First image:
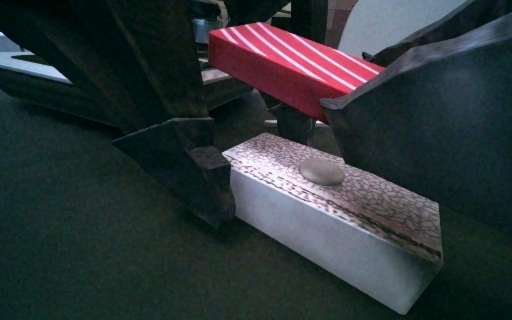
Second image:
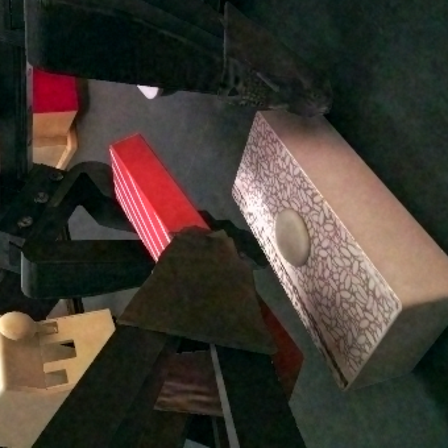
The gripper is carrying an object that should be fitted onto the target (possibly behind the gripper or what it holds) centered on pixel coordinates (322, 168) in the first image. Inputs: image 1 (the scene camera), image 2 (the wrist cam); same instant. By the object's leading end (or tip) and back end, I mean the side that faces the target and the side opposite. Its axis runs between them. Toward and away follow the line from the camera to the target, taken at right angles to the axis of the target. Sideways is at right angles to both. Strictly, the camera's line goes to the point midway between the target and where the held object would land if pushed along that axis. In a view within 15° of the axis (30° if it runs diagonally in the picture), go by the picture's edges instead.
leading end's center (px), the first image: (329, 101)
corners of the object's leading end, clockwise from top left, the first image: (206, 64), (255, 49), (479, 145), (478, 203)
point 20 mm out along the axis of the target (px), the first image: (337, 111)
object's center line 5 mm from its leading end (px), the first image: (336, 84)
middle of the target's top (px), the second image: (287, 237)
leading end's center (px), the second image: (205, 250)
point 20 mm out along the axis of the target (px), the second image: (221, 249)
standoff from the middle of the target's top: 23.0 mm
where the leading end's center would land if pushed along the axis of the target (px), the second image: (281, 237)
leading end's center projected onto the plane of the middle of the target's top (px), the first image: (313, 168)
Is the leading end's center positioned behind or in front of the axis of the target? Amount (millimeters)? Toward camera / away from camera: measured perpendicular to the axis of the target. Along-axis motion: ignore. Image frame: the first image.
in front, 1.9 mm
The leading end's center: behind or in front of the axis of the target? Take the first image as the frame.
in front
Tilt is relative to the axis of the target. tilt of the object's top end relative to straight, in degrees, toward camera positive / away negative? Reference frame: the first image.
+13.6°
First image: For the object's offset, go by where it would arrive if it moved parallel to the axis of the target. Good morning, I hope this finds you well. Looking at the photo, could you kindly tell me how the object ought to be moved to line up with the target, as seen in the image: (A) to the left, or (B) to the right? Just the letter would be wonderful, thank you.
B
